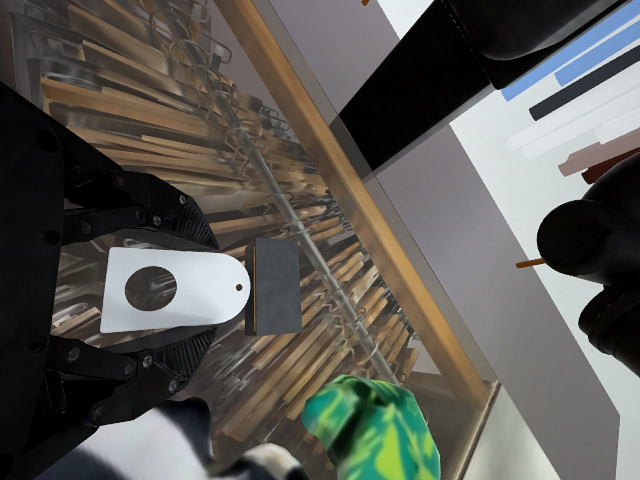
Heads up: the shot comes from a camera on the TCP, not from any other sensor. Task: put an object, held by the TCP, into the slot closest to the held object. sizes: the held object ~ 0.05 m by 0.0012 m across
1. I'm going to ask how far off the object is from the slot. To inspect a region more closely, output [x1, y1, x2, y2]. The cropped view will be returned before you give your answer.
[30, 170, 270, 410]
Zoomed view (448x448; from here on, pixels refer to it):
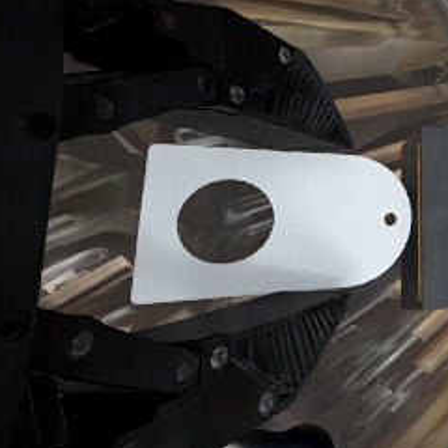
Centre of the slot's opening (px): [419, 218]
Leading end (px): [410, 219]
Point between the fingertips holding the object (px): [321, 219]
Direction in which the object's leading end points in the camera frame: [0.82, 0.09, 0.56]
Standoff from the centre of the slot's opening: 2.4 mm
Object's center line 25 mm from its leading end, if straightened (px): [347, 219]
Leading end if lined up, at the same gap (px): [413, 218]
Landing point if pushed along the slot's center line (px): [416, 219]
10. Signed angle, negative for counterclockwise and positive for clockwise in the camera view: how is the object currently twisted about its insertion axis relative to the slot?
7°
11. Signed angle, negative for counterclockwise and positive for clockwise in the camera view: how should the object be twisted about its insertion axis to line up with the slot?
-7°
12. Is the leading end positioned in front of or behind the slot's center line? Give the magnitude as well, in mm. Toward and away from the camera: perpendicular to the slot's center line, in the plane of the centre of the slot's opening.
Unclear from this view: somewhere between 3.0 mm in front and 7.0 mm behind. A closer look or another angle would help.
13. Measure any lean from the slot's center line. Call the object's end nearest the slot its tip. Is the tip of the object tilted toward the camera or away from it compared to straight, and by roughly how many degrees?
Away from the camera, 4°
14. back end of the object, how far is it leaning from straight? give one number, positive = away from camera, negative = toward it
-4°
